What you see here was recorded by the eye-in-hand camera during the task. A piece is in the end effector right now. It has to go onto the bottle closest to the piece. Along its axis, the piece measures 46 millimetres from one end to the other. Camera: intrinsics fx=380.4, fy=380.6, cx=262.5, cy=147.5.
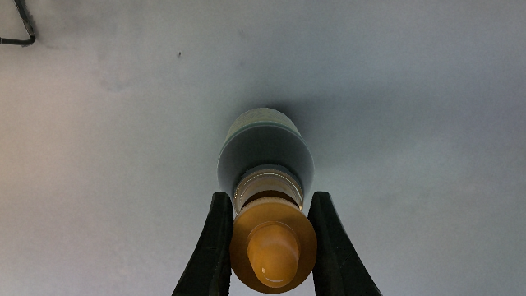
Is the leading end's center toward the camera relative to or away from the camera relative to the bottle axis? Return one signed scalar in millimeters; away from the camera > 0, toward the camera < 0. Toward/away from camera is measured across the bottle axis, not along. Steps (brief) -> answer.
Leading end at [270, 238], bottle at [270, 220]
Gap along the axis ≈ 9.2 mm
Pushed straight on, it lands at [269, 227]
Its miss has a component of 7.5 px away from the camera
Scale that way ≈ 2.34 px/mm
Offset = 7.5 / 2.34 = 3.2 mm
Answer: 3.2
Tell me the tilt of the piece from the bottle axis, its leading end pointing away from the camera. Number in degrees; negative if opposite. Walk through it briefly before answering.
Leading end at [270, 238]
30 mm back along its center line: [273, 255]
If it were straight, that would be at [274, 283]
The difference has a component of 25.7 px toward the camera
At about 3.04 px/mm, that's 25.7 / 3.04 = 8.5 mm
Its rear end leans asin(8.5 / 30) = 16° that way, so its leading end points away from the camera
Answer: 16
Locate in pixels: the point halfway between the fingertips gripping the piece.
[270, 205]
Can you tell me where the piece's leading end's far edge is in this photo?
[274, 279]
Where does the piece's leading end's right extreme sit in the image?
[311, 234]
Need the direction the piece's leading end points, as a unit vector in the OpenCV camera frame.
[-0.01, 0.06, 1.00]
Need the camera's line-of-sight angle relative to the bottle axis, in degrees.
24°
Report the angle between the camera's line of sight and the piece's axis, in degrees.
10°
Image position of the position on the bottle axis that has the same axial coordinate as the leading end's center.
[271, 230]
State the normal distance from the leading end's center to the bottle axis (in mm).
3.2 mm
